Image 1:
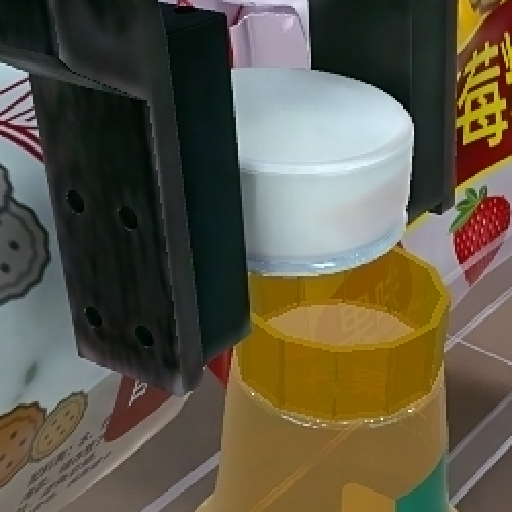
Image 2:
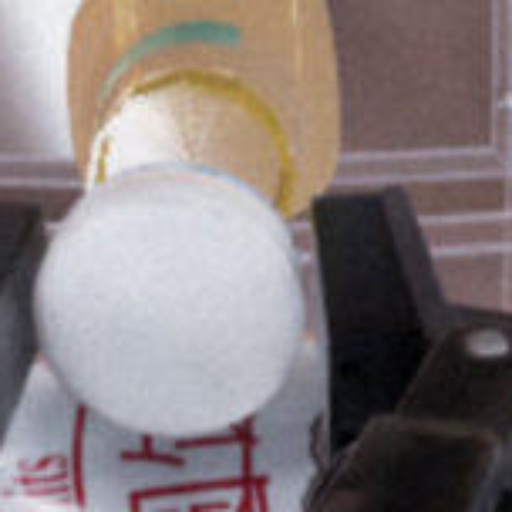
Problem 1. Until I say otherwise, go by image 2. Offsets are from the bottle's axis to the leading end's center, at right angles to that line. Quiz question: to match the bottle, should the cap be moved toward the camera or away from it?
Toward it
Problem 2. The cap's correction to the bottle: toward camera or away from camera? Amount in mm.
Toward camera, 13.9 mm.
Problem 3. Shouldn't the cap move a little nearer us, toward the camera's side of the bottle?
Yes
